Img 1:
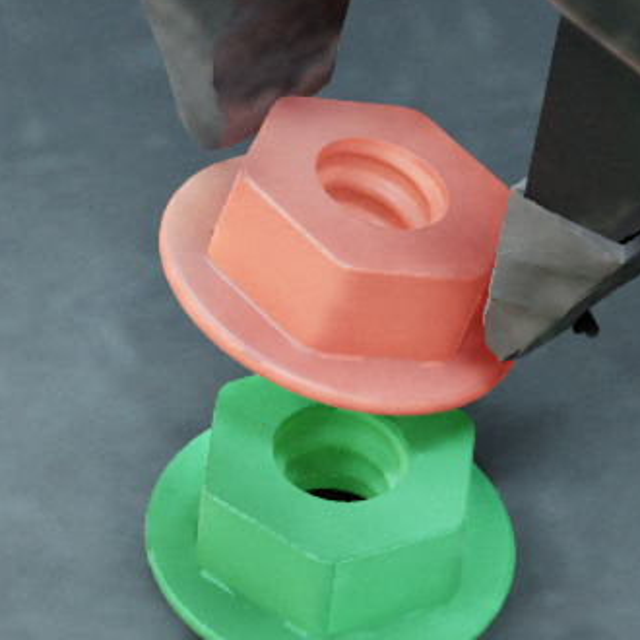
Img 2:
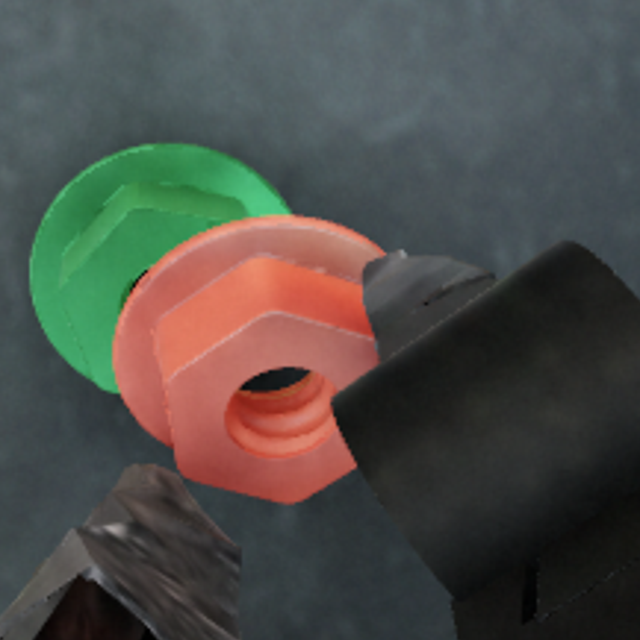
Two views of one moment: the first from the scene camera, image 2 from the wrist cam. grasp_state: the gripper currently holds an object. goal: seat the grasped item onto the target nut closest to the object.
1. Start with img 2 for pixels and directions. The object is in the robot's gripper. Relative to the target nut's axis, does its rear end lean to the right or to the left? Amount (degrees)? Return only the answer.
1° right
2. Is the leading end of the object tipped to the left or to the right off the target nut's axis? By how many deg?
1° left
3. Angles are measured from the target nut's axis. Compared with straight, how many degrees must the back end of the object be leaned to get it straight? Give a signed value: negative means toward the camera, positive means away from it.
-14°
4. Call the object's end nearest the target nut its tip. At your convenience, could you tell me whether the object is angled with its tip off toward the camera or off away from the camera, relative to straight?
Toward
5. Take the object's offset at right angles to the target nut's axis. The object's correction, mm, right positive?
-10.1 mm
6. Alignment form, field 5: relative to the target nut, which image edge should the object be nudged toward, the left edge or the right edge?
Left edge
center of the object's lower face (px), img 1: (337, 289)
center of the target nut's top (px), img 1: (341, 451)
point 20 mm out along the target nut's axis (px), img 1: (361, 293)
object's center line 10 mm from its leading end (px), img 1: (372, 206)
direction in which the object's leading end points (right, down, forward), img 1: [-0.27, 0.77, 0.58]
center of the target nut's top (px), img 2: (171, 311)
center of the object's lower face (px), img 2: (265, 342)
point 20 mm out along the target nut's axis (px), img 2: (178, 380)
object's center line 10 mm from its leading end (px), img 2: (279, 397)
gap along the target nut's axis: 10.7 mm
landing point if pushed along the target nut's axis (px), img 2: (257, 307)
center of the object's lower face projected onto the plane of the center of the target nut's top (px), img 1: (327, 371)
